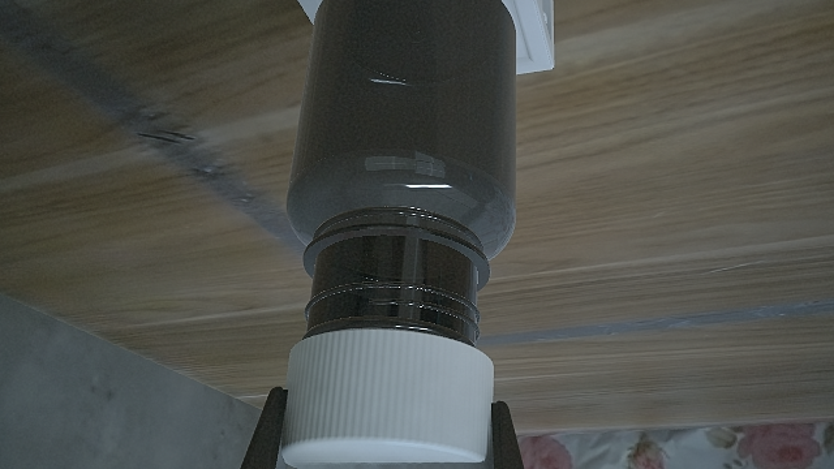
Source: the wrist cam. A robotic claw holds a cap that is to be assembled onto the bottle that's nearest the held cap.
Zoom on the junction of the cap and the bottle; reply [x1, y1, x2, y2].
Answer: [230, 119, 580, 469]
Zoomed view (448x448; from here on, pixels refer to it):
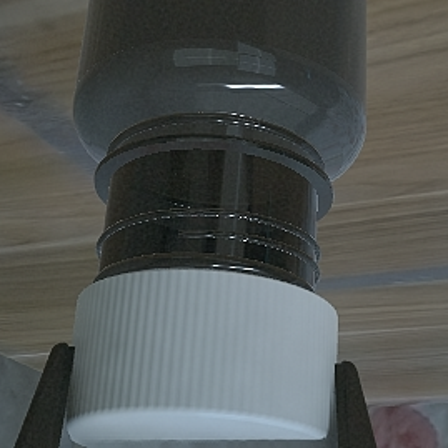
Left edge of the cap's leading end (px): [77, 303]
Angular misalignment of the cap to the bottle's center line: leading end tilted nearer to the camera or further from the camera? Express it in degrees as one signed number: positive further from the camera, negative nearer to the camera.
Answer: -0.4
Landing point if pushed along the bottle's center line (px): [208, 300]
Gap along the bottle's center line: 1.8 mm
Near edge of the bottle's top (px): [207, 265]
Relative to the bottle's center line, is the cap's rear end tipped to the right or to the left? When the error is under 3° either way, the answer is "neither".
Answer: neither
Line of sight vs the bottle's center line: 72.0°
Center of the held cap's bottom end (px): [207, 312]
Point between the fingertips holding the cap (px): [210, 374]
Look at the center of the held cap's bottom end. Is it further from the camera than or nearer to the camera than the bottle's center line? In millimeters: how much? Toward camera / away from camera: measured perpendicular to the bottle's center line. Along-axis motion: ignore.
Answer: Nearer, 2.1 mm
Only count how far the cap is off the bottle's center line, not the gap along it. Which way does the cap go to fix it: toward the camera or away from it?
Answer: Away from the camera, 2.1 mm.
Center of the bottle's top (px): [204, 305]
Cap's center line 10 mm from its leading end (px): [202, 381]
